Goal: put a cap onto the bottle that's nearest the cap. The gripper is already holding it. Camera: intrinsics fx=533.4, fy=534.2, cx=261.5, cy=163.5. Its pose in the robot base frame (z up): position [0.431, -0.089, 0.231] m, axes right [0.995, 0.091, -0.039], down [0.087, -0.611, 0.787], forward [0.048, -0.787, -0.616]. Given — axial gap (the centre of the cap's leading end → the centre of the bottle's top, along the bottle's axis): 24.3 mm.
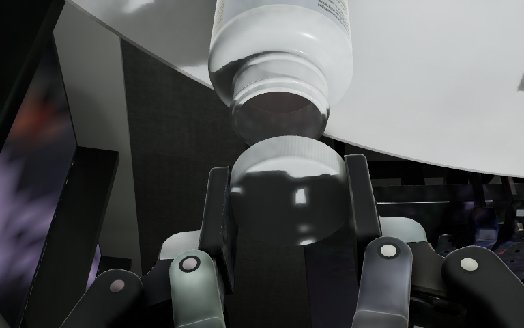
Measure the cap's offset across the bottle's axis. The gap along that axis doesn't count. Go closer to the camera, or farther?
Closer.

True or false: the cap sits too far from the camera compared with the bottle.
True

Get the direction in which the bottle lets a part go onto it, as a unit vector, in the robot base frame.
[0.00, 0.00, -1.00]

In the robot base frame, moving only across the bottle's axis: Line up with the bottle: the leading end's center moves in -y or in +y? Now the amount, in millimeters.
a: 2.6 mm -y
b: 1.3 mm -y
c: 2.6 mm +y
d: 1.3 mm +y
c

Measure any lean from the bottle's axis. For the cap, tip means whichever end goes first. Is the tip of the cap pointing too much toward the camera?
No

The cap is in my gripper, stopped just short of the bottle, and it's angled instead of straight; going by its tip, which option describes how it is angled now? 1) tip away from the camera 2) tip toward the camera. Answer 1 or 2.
1

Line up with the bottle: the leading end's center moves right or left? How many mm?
4.1 mm left

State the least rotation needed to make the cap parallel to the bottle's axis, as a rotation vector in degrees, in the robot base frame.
[12, 1, 0]
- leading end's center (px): x=289, y=182
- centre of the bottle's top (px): x=278, y=123
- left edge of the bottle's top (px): x=230, y=122
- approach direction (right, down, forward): [0.04, -0.79, 0.62]
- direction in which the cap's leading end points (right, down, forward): [0.04, -0.64, 0.76]
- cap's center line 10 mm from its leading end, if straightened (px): x=289, y=207
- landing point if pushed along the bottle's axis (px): x=290, y=129
